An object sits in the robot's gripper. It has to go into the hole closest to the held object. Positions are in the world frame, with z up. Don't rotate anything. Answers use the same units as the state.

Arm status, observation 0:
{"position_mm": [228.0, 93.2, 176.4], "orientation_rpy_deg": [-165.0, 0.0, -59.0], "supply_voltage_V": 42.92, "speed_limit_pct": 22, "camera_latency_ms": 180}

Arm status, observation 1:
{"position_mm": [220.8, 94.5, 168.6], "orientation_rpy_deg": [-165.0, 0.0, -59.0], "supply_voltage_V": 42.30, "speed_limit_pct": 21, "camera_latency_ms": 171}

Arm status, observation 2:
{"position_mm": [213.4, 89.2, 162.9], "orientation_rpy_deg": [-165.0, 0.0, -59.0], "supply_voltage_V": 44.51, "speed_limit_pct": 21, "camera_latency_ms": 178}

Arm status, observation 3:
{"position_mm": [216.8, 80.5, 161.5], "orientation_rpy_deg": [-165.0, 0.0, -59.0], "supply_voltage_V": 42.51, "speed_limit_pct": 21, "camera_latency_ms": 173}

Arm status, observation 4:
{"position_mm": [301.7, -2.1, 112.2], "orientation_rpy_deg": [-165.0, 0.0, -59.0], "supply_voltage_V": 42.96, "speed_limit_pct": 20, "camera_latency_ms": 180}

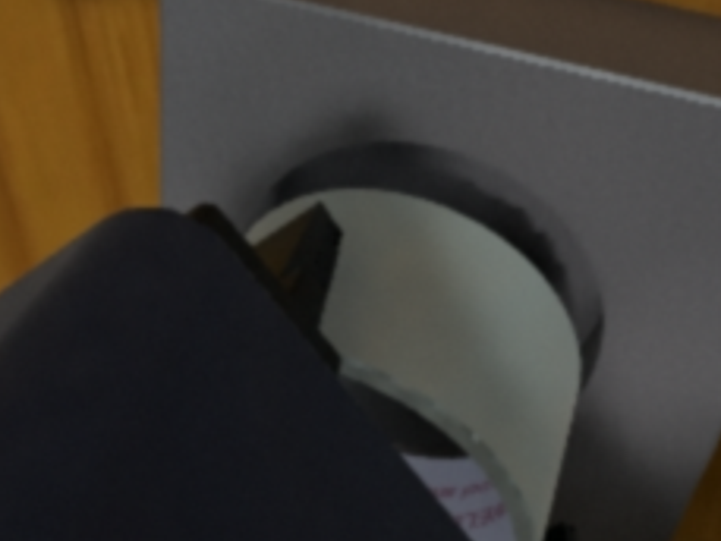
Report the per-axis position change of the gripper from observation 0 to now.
[73.7, -95.3, -64.2]
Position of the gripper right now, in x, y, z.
[301.7, -2.1, 112.2]
